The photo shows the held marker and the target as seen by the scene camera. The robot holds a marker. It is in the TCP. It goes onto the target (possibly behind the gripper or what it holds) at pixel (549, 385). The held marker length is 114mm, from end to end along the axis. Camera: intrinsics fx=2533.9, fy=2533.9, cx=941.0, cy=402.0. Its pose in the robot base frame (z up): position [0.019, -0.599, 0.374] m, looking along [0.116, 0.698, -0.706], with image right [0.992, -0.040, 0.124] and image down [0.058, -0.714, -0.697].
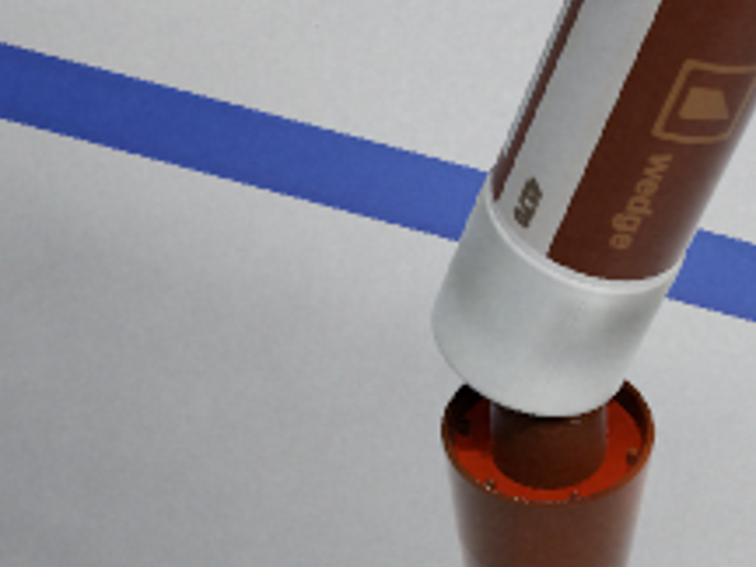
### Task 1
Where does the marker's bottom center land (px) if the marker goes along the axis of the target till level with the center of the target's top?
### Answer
[528, 368]
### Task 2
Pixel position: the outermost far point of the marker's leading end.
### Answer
[530, 272]
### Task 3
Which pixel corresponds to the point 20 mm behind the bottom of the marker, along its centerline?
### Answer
[603, 179]
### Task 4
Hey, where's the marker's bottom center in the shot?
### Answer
[528, 342]
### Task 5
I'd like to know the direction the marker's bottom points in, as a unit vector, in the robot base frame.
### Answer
[-0.30, -0.01, -0.95]
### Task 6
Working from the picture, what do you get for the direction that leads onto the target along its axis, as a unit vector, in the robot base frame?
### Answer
[0.00, 0.00, -1.00]
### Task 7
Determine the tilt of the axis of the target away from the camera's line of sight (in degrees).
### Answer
45
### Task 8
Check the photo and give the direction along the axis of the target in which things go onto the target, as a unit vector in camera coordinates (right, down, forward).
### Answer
[-0.12, 0.70, 0.71]
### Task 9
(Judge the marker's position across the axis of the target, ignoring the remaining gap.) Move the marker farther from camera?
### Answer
No
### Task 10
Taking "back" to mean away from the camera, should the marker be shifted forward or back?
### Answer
forward
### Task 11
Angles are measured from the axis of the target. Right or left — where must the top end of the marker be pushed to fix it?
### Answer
It must be pushed to the left.
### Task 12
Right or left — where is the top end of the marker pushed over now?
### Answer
It is pushed over to the right.
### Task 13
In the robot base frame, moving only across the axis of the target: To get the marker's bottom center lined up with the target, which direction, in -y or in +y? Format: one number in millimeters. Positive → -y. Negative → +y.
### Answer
2.1
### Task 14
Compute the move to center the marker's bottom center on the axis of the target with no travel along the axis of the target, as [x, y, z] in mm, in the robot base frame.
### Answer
[2.0, -2.1, 0.0]
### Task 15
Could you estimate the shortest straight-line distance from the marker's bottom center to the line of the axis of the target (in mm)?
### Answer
2.9
